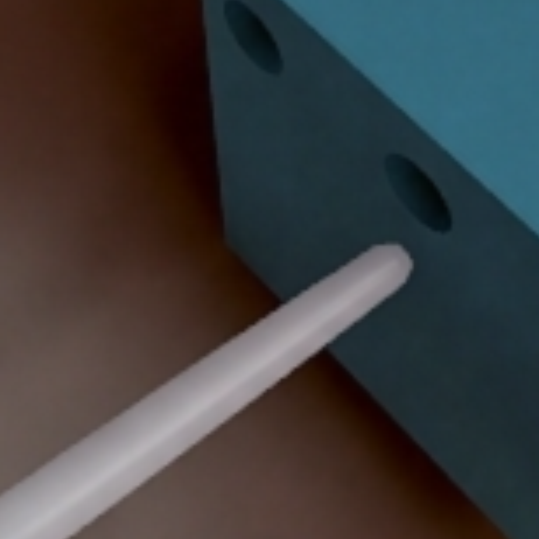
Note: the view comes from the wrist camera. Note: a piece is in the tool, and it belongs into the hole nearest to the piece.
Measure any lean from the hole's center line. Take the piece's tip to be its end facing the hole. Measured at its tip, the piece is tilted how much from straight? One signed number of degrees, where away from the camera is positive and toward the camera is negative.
-6°

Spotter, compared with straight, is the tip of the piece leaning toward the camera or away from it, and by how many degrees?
Toward the camera, 6°

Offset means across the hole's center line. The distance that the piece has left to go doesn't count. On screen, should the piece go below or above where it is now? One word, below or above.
above

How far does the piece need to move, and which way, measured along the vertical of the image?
3.8 mm toward the top

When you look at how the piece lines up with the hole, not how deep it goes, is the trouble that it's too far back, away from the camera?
Yes
